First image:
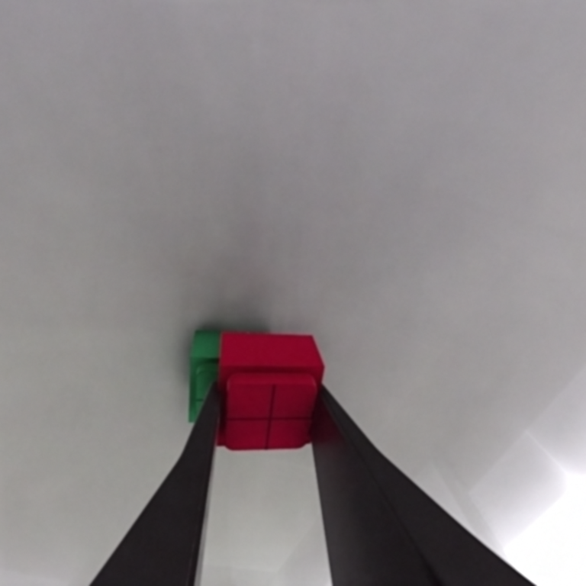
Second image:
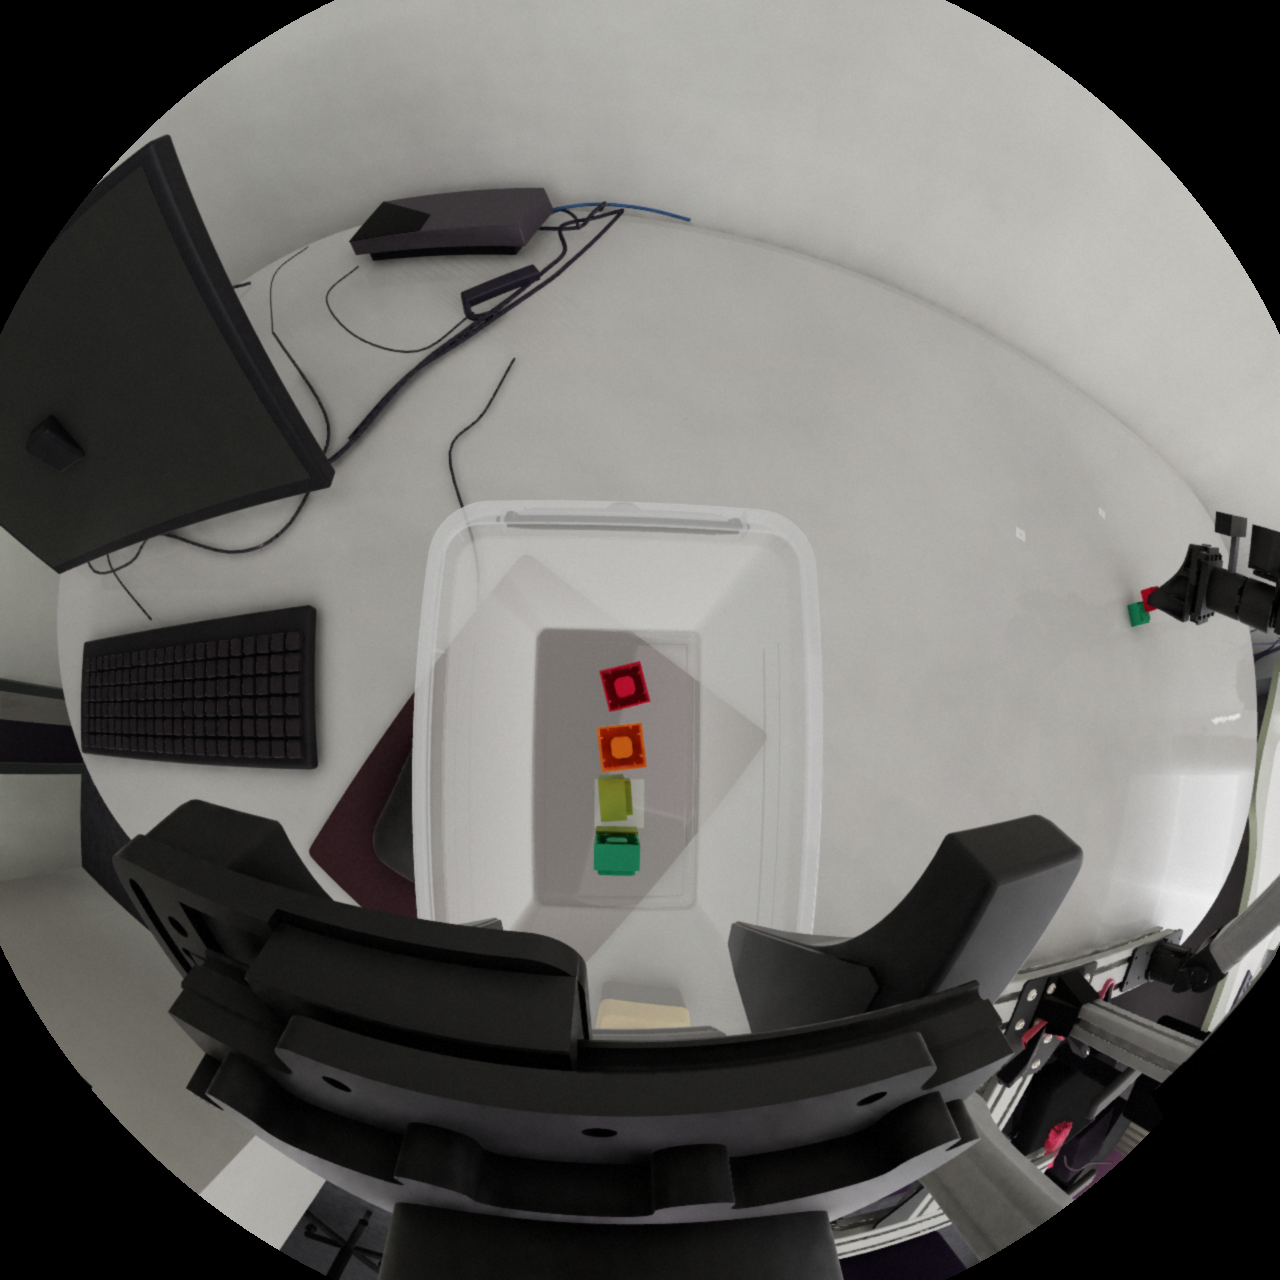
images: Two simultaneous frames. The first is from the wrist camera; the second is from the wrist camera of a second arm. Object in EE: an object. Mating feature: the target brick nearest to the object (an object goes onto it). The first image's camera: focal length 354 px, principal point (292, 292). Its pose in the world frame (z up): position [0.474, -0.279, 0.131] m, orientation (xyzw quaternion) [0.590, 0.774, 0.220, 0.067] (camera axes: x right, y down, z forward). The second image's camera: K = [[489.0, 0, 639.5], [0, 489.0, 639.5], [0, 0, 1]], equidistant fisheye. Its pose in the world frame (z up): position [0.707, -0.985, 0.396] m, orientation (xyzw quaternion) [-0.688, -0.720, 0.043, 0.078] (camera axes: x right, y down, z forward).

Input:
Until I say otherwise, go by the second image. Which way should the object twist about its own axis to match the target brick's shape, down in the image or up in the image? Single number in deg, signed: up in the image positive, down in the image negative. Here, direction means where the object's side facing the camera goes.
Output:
1

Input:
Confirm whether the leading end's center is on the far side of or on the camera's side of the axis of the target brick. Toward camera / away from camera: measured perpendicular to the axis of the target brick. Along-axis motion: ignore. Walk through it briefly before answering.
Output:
The second image: leading end at (1147, 600), target brick at (1145, 611)
The first image: leading end at (264, 371), target brick at (231, 400)
Let g be the gap along the axis, d the offset away from the second image's camera, and s the offset downward in the second image
s ≈ -14.4 mm
In the second image it looks 6.4 mm out along the axis: 0.89 g + 0.45 d = 6.4
In the first image it looks 11.7 mm across the axis (right is positive): 1.0 d - 0.03 s = 11.7
Solving: g = 1.5 mm, d = 11.3 mm
Answer: far side
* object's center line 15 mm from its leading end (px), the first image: (267, 399)
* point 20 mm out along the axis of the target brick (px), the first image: (231, 442)
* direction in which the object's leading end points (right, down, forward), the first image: [-0.15, -0.40, 0.90]
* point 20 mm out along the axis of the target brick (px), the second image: (1156, 608)
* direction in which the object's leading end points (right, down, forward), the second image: [-0.04, 0.19, 0.98]
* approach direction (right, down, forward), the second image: [-0.05, 0.17, 0.98]
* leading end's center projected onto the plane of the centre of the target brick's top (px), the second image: (1146, 601)
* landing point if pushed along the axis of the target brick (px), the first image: (263, 368)
